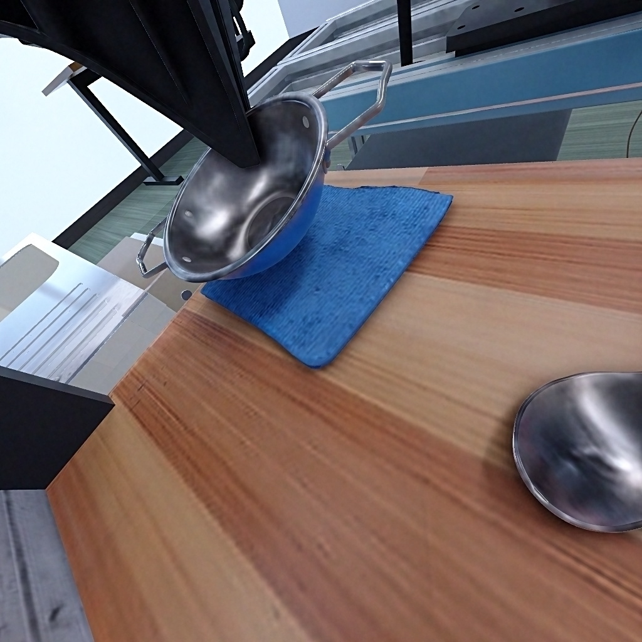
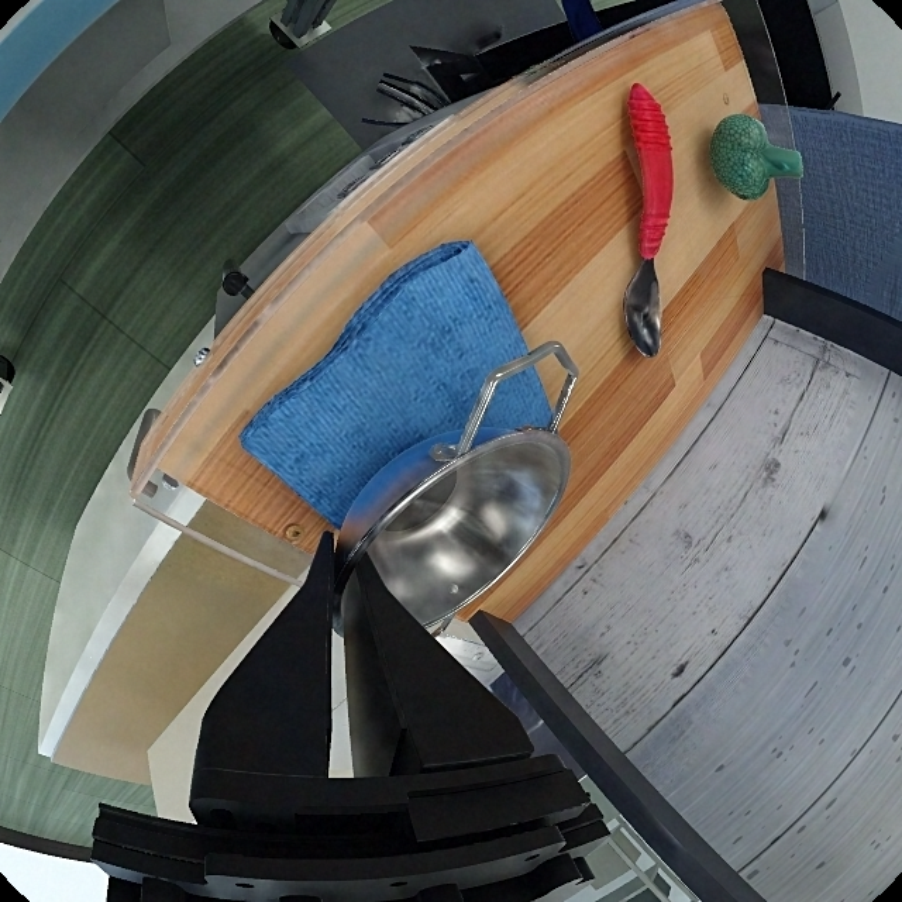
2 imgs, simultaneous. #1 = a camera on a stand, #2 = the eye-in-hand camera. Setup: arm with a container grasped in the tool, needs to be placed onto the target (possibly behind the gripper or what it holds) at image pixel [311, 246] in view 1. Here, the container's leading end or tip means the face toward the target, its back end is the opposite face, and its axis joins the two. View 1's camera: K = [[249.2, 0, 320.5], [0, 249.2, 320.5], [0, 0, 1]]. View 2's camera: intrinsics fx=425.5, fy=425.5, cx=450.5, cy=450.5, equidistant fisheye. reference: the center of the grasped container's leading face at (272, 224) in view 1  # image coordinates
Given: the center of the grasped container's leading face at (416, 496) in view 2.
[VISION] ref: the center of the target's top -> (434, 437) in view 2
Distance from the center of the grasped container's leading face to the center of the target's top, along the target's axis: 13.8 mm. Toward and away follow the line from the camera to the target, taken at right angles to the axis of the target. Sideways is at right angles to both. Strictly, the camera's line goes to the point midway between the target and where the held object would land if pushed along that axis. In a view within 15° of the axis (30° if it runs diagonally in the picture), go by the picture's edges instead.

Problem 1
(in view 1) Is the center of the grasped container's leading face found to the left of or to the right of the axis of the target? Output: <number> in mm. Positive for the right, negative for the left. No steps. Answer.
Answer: -13
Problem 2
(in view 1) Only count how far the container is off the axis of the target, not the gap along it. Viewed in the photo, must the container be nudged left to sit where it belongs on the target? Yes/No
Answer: No
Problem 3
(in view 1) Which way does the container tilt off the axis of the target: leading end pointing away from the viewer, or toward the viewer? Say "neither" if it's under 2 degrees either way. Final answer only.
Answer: away
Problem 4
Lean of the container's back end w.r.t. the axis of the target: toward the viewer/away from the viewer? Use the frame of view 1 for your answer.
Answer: toward
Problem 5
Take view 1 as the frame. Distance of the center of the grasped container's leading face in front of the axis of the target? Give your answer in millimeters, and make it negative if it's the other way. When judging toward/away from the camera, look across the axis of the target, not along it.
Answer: -15
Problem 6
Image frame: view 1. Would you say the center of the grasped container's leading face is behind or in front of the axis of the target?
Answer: behind
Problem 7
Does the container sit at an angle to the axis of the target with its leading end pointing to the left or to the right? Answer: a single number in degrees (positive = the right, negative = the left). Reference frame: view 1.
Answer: 13
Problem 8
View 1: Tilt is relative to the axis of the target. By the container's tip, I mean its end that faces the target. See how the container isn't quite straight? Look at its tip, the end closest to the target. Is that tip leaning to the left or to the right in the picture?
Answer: Right
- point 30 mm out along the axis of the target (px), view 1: (287, 196)
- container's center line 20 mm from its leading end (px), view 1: (246, 198)
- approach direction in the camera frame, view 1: [0.34, 0.51, 0.79]
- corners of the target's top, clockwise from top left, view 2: (228, 443), (473, 235), (568, 435), (407, 581)
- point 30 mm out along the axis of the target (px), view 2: (475, 476)
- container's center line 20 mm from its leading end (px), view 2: (448, 534)
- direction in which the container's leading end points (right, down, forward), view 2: [-0.57, -0.60, 0.56]
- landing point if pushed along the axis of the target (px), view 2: (401, 476)
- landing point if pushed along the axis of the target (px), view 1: (284, 244)
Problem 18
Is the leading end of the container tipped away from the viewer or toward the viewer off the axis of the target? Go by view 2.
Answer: toward
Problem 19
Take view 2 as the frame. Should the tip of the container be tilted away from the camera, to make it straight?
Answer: Yes
